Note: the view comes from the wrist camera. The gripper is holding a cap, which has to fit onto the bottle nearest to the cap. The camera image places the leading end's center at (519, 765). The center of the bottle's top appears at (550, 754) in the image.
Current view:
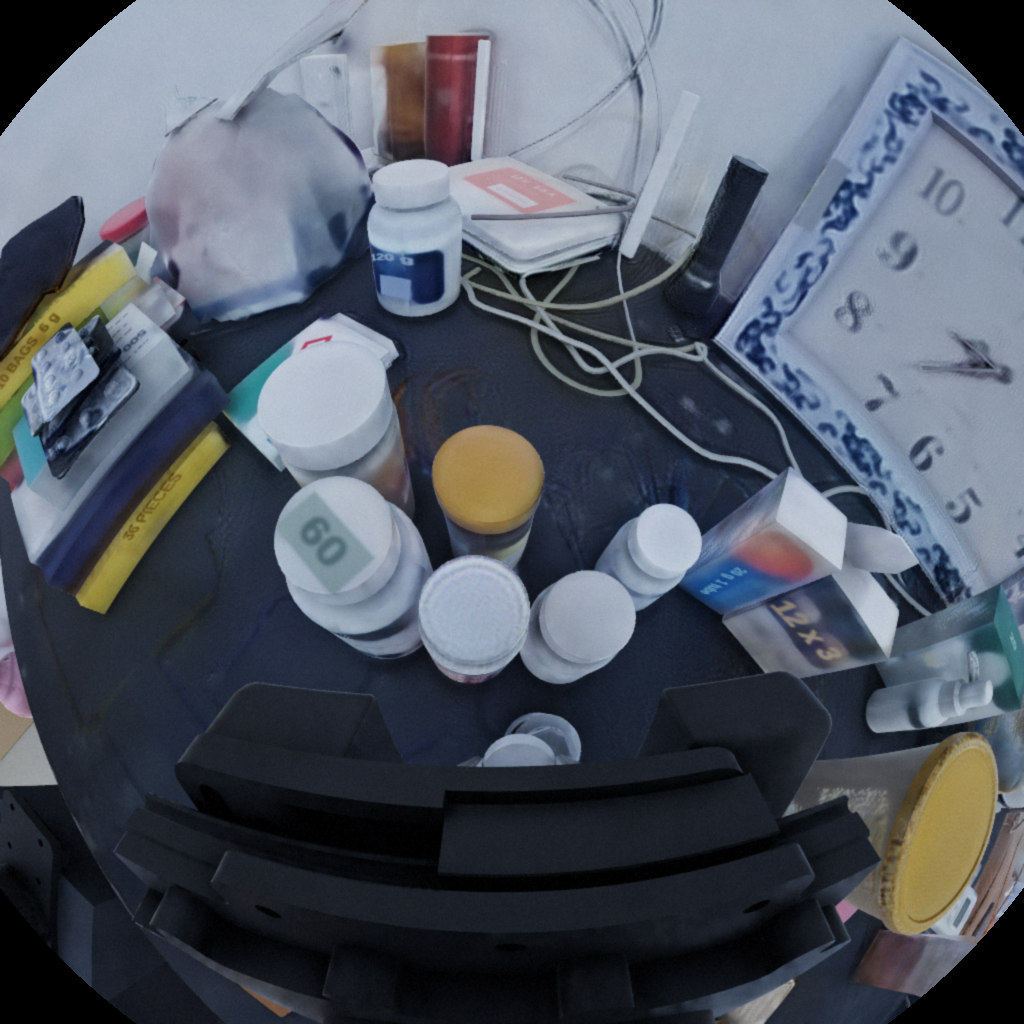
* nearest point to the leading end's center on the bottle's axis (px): (553, 757)
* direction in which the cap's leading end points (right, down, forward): [0.01, 0.17, 0.99]

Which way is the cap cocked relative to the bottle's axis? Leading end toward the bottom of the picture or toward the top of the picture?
up

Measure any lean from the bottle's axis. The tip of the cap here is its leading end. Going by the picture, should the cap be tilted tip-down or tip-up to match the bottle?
tip-down

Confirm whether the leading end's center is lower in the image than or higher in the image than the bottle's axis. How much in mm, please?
lower, 2.7 mm

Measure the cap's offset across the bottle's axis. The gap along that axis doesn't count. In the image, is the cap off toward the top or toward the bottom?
Bottom
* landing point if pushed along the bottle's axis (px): (517, 762)

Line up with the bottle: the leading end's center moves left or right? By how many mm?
right, 12.7 mm

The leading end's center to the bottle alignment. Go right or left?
right
